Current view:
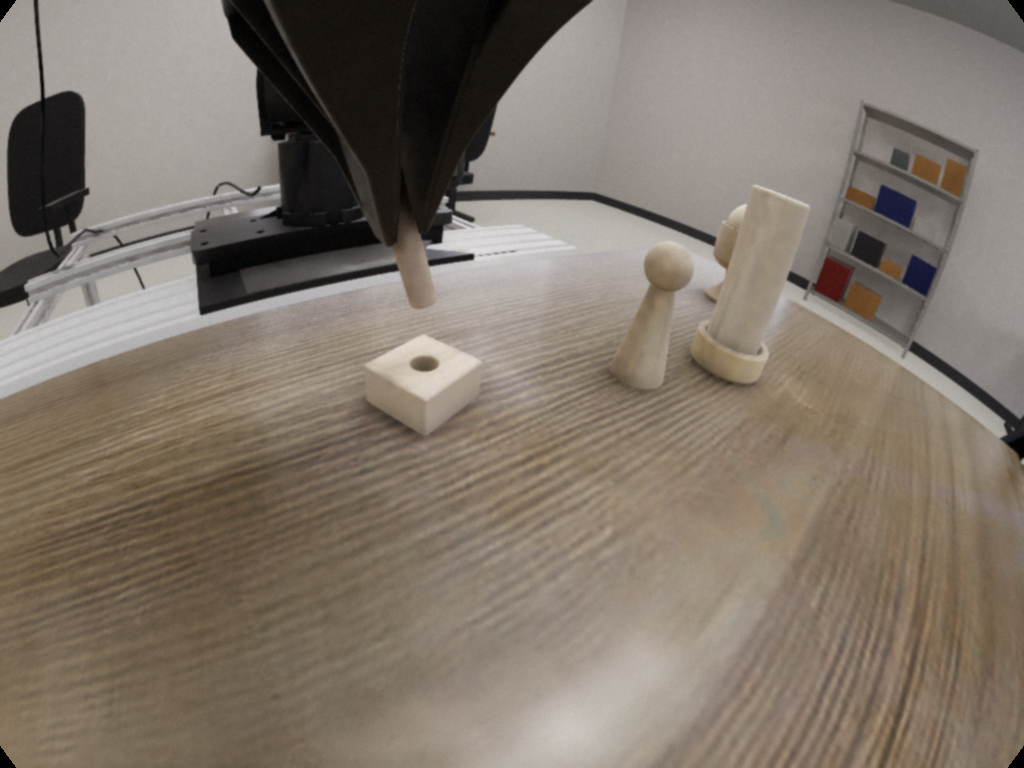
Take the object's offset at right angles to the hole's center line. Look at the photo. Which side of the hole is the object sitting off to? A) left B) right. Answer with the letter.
A
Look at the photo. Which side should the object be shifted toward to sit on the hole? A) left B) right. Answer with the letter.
B
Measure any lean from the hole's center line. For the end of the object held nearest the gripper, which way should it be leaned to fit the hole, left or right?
right
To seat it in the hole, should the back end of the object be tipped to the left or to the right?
right
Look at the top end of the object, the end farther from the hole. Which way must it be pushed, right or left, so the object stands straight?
Right
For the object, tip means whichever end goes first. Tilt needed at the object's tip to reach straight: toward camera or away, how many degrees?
Toward, 6°
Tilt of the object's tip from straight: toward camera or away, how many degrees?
Away, 6°
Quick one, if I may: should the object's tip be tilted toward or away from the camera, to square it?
Toward
